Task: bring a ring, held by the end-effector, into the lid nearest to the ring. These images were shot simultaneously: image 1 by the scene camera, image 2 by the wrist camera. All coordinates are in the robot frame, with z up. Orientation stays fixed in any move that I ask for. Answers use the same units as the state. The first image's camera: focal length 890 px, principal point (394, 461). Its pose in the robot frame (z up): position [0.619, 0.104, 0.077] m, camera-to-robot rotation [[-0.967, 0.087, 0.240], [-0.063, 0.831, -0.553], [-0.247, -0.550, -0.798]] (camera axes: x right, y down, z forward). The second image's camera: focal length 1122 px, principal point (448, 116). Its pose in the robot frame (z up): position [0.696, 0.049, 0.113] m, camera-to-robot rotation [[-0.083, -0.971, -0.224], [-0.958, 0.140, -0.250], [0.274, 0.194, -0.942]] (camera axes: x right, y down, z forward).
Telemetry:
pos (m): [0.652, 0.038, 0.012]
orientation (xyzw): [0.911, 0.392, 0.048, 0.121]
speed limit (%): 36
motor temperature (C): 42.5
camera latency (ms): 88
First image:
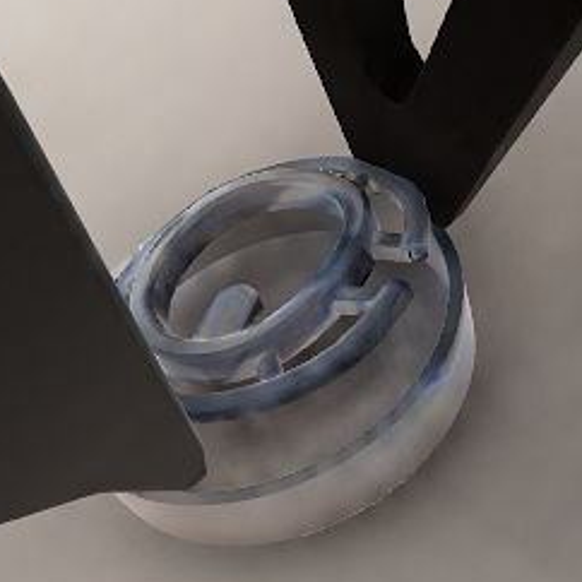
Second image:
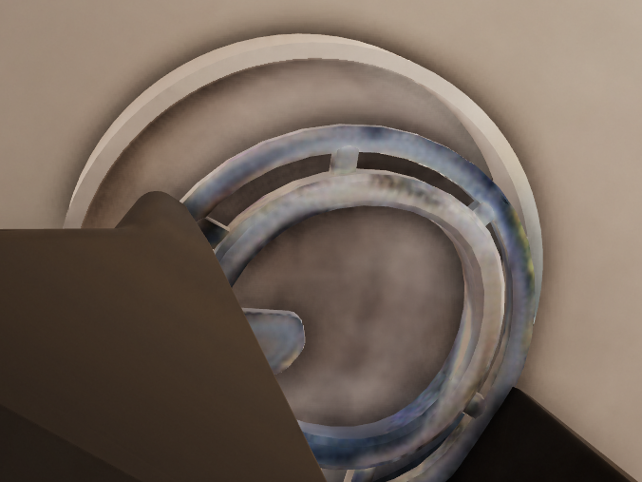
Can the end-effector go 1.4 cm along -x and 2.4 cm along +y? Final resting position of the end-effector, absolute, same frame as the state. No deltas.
[0.638, 0.062, 0.012]
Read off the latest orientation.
[0.911, 0.392, 0.048, 0.121]
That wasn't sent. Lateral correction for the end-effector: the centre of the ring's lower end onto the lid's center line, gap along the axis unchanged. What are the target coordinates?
[0.655, 0.040, 0.012]
